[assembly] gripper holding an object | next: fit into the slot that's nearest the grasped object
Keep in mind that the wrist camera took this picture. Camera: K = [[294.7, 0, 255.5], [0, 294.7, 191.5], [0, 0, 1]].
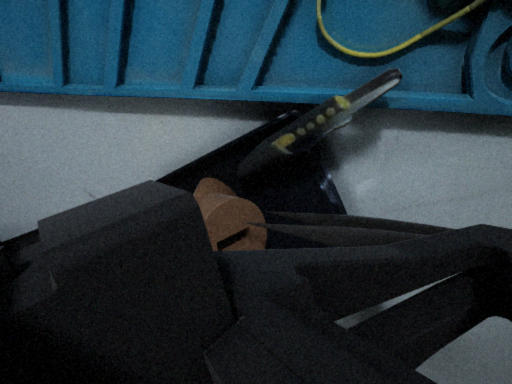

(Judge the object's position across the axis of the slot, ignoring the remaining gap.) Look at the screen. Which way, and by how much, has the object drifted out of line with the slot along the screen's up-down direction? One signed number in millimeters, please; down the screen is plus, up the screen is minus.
-13.6 mm
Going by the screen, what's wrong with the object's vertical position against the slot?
It's high
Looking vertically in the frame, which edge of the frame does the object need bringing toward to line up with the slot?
The bottom edge
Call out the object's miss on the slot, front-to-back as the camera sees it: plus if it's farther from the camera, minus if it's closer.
+2.2 mm
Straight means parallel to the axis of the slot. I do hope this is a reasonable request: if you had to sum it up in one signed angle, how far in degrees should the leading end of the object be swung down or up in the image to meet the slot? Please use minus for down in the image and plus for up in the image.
+5°
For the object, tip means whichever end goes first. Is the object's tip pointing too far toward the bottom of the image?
Yes
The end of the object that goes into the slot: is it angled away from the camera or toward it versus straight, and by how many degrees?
Toward the camera, 6°
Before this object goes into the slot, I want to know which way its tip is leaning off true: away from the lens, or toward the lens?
Toward the lens
